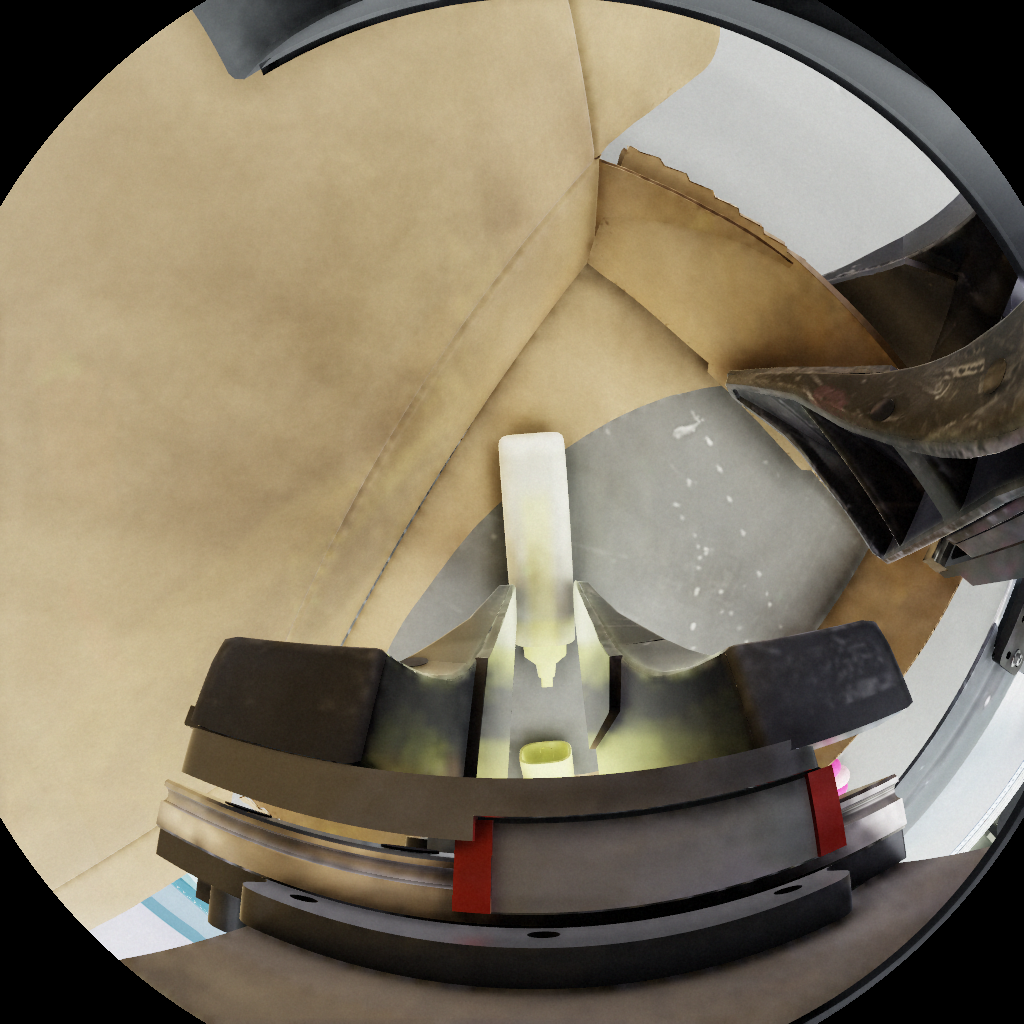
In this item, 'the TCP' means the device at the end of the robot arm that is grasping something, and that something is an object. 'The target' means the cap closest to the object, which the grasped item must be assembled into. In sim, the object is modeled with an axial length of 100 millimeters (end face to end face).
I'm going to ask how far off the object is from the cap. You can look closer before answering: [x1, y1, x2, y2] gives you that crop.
[430, 630, 650, 850]
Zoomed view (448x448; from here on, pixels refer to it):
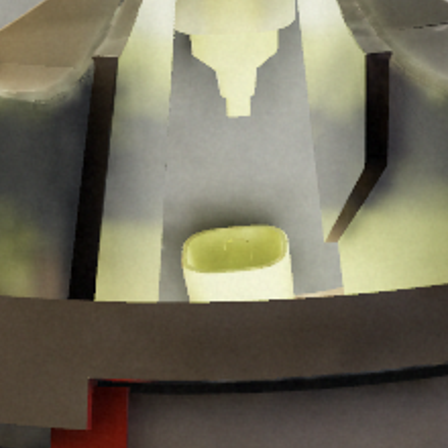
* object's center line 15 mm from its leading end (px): (235, 51)
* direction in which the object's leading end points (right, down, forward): [0.08, 0.98, 0.16]
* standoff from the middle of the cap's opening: 36.9 mm
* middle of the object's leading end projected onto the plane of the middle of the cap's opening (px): (258, 246)
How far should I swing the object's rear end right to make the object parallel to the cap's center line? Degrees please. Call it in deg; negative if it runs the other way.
-4
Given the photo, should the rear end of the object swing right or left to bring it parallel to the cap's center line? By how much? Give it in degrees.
4° left
